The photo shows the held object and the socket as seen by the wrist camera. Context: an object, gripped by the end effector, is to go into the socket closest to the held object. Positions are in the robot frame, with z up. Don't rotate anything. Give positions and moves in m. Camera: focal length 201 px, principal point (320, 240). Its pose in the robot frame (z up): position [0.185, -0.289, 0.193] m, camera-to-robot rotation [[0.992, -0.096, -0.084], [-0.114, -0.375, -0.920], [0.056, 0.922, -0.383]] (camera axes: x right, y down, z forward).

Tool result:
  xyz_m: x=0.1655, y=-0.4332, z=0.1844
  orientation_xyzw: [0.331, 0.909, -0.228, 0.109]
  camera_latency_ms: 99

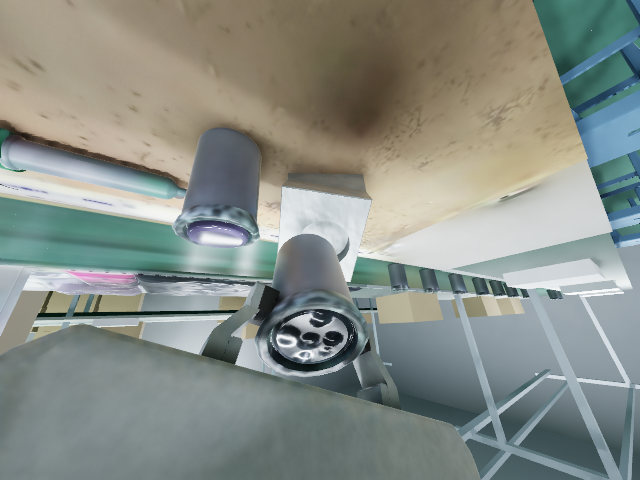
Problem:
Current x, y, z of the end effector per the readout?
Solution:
x=0.1655, y=-0.4332, z=0.1844
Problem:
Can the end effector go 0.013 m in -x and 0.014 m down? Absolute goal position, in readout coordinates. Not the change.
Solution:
x=0.1525, y=-0.4332, z=0.1704
